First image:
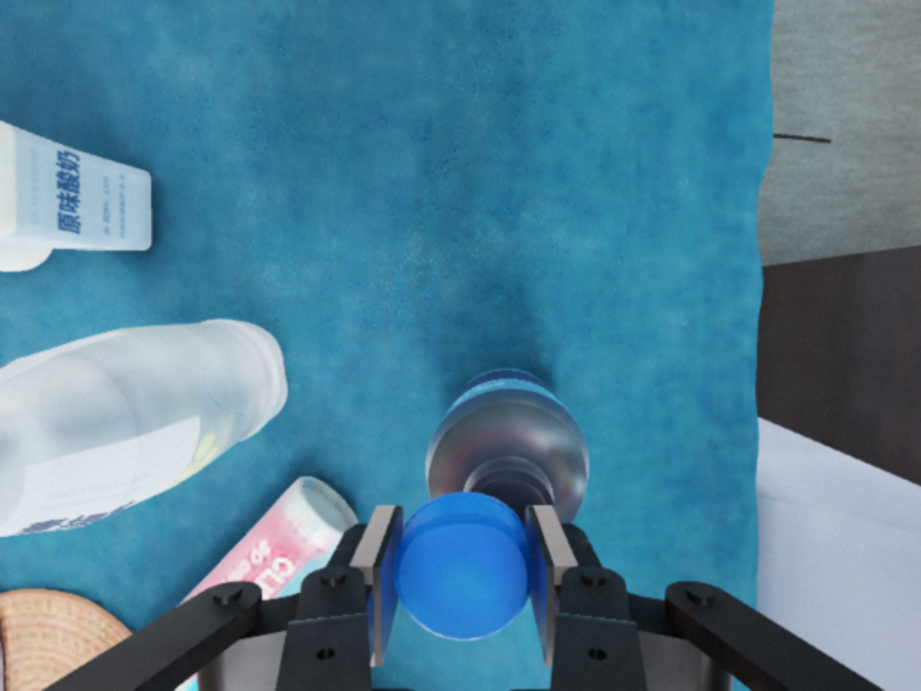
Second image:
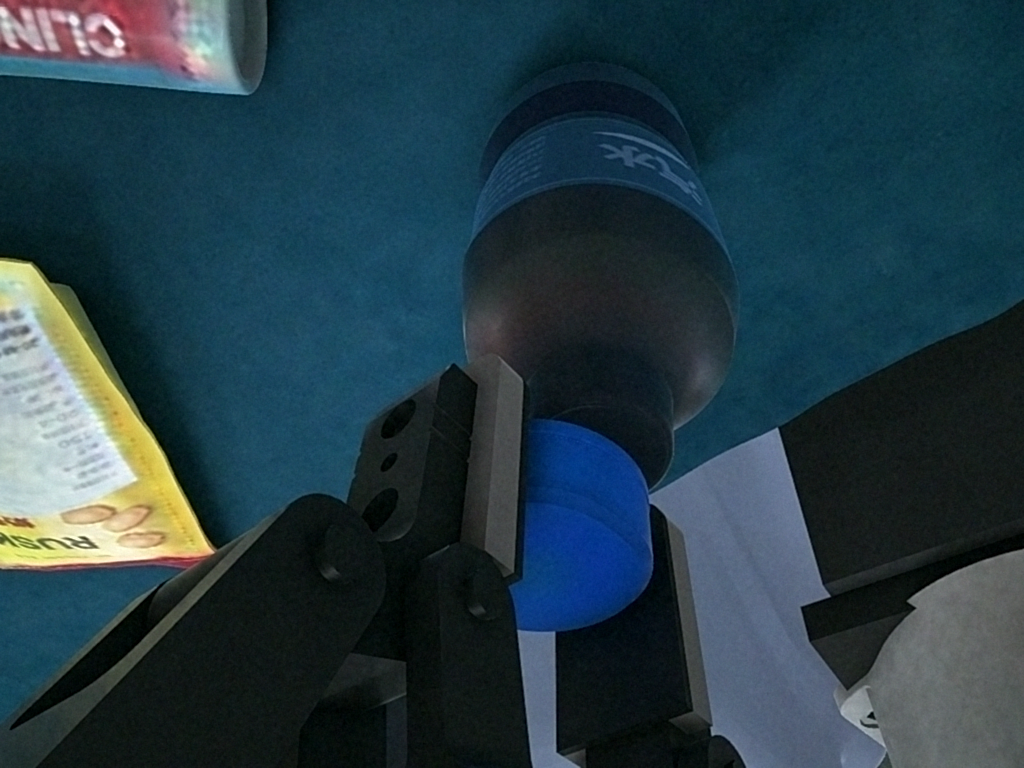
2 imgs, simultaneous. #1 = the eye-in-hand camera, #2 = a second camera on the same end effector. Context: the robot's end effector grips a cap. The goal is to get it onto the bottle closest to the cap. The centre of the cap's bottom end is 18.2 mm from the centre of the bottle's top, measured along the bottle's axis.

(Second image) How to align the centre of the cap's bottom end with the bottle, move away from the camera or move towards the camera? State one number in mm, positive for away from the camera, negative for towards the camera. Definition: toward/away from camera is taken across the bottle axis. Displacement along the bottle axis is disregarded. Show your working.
The second image: leading end at [541, 495], bottle at [596, 457]
The first image: leading end at [463, 550], bottle at [509, 517]
Let g be the gap along the axis, d the offset away from the second image's camera, and s the offset to the right in the second image
s ≈ -9.3 mm
In the second image it looks 5.7 mm out along the axis: 0.68 g + 0.73 d + 0.03 s = 5.7
In the first image it looks -12.8 mm across the axis (right is positive): 0.74 d + 0.67 s = -12.8
Solving: g = 18.3 mm, d = -8.9 mm
Answer: 8.9

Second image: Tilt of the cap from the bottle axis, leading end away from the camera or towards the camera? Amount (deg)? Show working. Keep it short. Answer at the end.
Leading end at [541, 495]
10 mm back along its center line: [540, 546]
If it were straight, that would be at [538, 544]
The difference has a component of 2.3 px away from the camera
At about 4.52 px/mm, that's 2.3 / 4.52 = 0.5 mm
Its back end leans asin(0.5 / 10) = 3° that way, so its leading end points towards the camera
Answer: Towards, 3°

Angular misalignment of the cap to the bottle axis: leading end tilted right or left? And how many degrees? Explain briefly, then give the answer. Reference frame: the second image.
Leading end at [541, 495]
10 mm back along its center line: [540, 546]
If it were straight, that would be at [538, 544]
The difference has a component of 1.9 px right
At about 6.76 px/mm, that's 1.9 / 6.76 = 0.3 mm
Its back end leans asin(0.3 / 10) = 2° that way, so its leading end points left
Answer: Left, 2°
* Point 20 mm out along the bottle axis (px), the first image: [512, 547]
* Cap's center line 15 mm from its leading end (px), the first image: [464, 579]
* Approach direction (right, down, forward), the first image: [0.06, -0.08, 1.00]
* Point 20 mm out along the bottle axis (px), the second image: [599, 543]
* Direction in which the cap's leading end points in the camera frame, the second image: [0.03, -0.66, 0.75]
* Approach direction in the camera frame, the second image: [0.06, -0.62, 0.78]
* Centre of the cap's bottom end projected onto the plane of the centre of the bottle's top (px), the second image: [544, 420]
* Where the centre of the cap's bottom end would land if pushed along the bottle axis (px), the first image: [466, 522]
